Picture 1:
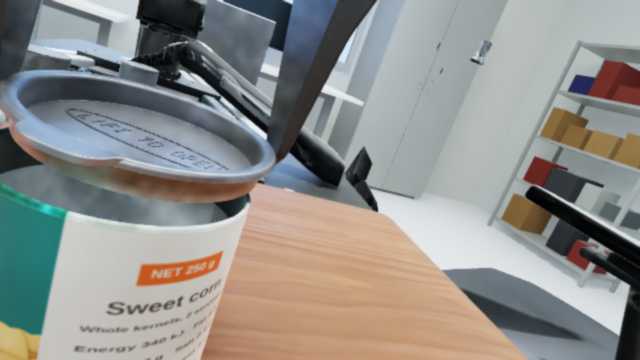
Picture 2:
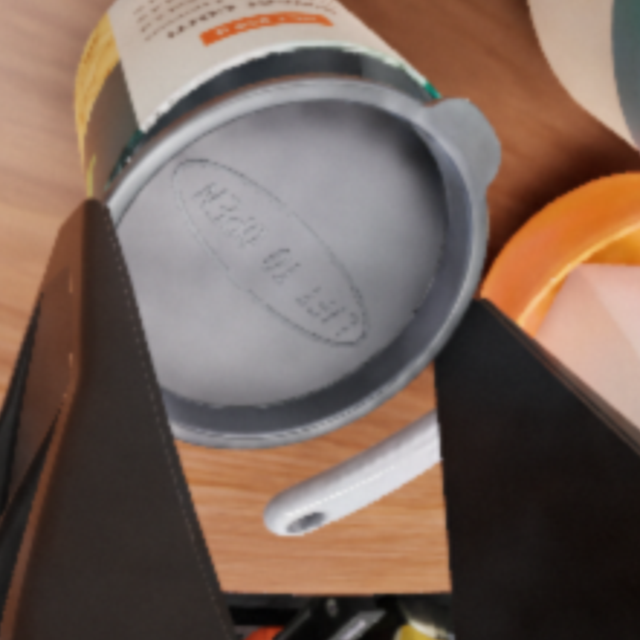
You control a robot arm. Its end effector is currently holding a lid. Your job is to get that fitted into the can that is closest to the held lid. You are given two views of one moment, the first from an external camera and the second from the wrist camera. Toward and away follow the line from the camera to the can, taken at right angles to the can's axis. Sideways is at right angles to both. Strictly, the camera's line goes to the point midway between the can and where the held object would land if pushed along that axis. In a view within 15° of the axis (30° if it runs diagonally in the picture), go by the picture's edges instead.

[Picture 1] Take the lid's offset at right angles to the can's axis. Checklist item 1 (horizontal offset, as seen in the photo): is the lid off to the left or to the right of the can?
Right

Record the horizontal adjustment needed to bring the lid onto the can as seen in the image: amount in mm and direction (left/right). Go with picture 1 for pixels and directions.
3 mm left

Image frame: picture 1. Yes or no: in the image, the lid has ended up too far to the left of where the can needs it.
No

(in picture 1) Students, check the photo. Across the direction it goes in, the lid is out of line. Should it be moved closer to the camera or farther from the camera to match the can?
Closer

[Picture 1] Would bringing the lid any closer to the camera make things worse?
No

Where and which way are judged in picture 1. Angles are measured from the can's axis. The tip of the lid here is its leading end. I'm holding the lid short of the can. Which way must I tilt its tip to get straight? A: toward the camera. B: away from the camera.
A
